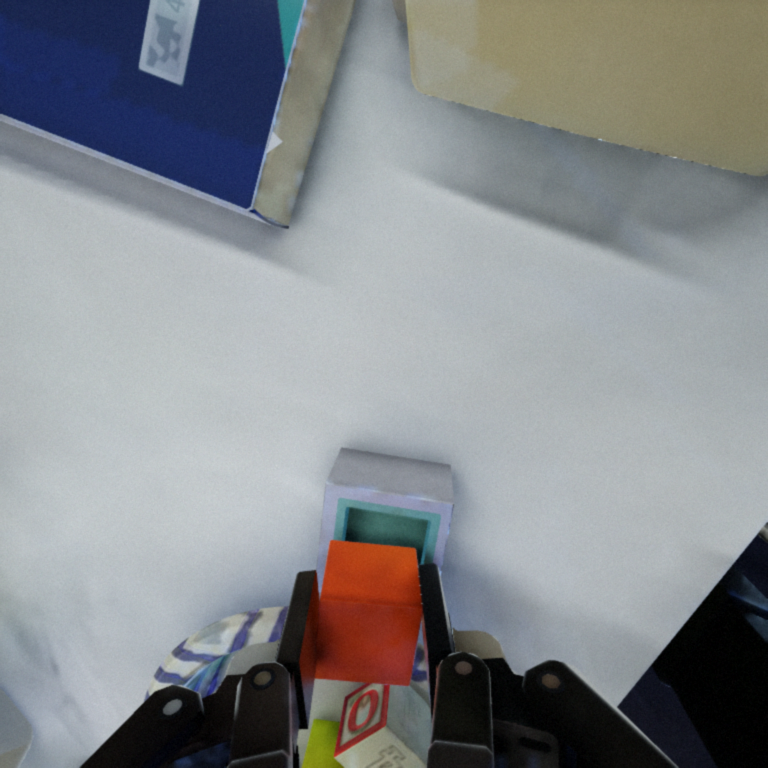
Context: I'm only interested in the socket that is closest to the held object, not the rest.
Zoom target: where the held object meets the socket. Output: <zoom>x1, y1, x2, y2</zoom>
<zoom>260, 460, 500, 700</zoom>
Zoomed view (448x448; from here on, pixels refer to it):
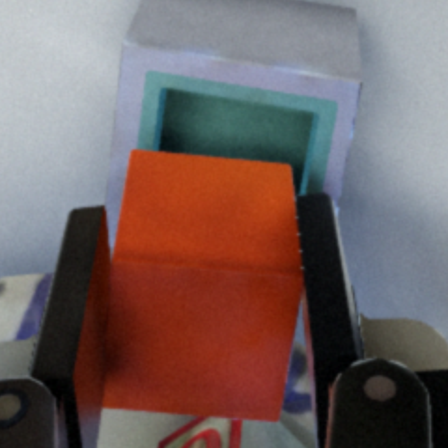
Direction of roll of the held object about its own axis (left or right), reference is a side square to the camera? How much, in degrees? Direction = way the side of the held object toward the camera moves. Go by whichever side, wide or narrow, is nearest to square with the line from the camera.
Right, 5.1°
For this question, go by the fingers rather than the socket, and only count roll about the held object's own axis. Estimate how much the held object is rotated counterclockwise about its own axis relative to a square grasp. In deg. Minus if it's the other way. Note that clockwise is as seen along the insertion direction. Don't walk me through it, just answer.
-10.2
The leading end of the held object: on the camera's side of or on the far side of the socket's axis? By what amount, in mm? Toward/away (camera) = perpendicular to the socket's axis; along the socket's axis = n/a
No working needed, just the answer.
Far side, 7.1 mm
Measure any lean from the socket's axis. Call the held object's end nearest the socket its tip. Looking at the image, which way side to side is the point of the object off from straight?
Left
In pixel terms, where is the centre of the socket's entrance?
[229, 168]
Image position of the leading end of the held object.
[202, 221]
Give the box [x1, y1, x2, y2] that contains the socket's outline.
[143, 86, 319, 247]
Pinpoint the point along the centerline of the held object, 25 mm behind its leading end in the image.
[199, 323]
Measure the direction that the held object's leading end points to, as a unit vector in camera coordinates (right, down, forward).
[-0.01, -0.28, 0.96]
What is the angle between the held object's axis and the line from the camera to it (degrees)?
38.1°
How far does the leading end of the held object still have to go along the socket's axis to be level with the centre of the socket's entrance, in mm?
7.7 mm
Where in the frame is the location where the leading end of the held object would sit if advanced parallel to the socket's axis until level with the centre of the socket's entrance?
[207, 196]
